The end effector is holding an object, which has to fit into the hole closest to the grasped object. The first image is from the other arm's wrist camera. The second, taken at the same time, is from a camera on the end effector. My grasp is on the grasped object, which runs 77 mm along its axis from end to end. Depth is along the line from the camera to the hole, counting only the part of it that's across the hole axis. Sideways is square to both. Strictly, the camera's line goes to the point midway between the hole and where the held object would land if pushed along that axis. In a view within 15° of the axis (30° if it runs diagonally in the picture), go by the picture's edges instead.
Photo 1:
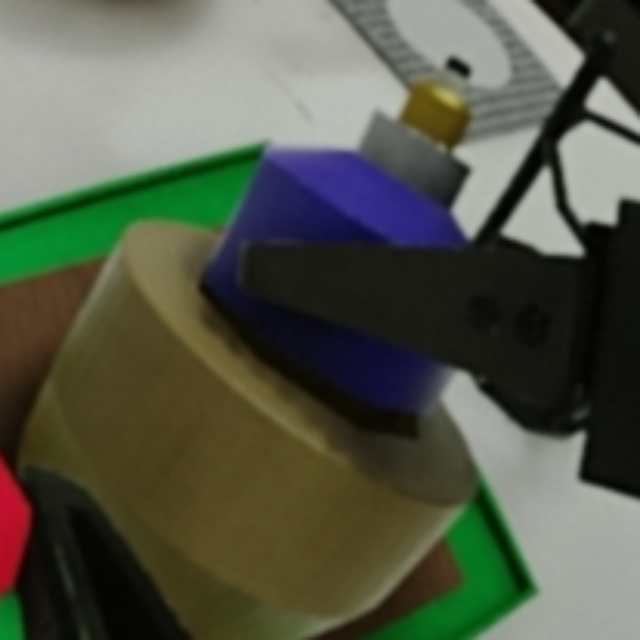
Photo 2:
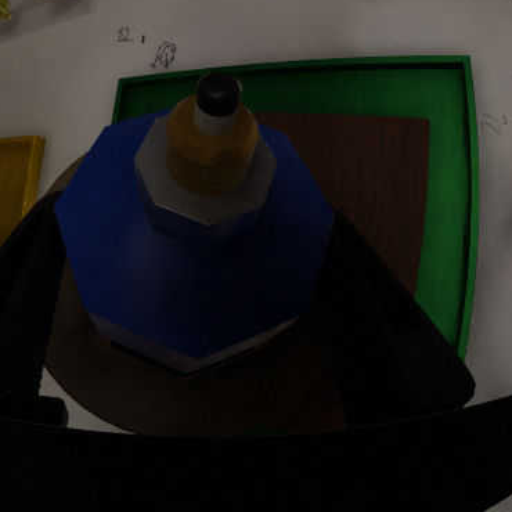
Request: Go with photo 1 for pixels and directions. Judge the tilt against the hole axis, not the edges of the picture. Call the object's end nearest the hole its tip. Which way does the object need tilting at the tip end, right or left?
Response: Left
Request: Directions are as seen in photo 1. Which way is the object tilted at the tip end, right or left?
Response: Right
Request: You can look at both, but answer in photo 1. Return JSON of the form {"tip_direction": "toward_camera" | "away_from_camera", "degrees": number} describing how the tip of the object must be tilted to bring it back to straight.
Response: {"tip_direction": "away_from_camera", "degrees": 2}
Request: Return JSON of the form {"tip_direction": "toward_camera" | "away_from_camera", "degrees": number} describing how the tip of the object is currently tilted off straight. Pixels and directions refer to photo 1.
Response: {"tip_direction": "toward_camera", "degrees": 2}
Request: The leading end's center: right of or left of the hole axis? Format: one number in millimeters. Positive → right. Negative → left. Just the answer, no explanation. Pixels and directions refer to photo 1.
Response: -0.6
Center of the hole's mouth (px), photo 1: (313, 344)
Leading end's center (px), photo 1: (319, 331)
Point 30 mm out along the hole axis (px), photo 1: (377, 248)
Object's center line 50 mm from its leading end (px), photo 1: (414, 157)
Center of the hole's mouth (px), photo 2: (187, 266)
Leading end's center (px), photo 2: (188, 260)
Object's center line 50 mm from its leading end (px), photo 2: (204, 175)
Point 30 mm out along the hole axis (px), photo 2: (192, 234)
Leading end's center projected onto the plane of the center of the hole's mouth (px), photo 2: (187, 264)
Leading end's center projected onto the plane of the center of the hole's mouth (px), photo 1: (311, 342)
